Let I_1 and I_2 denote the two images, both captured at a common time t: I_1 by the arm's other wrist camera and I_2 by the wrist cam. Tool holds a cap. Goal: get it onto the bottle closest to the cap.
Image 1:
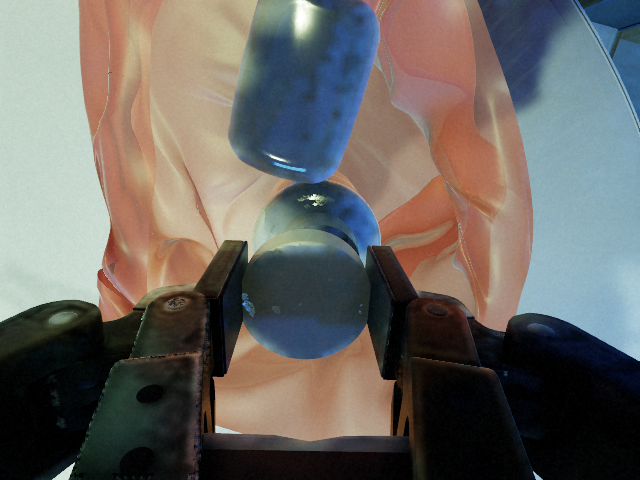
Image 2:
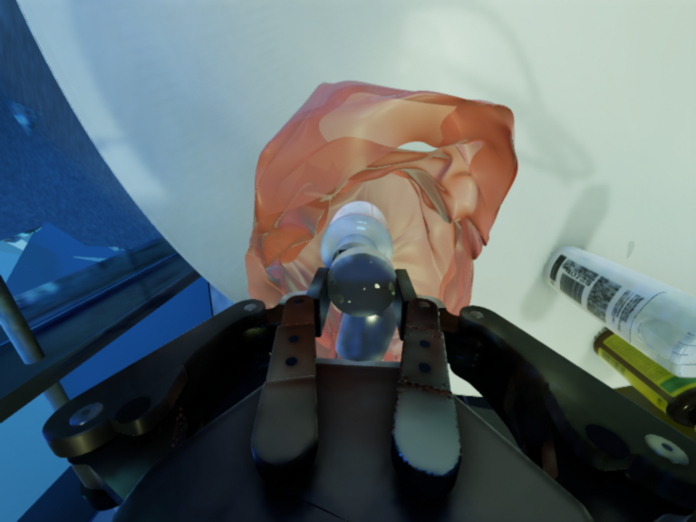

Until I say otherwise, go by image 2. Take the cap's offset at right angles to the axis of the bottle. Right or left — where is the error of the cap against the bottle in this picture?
Right
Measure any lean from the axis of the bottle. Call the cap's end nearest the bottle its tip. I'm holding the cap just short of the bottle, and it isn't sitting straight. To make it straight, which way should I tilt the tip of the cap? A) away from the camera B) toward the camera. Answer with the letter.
B
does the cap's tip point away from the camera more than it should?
yes
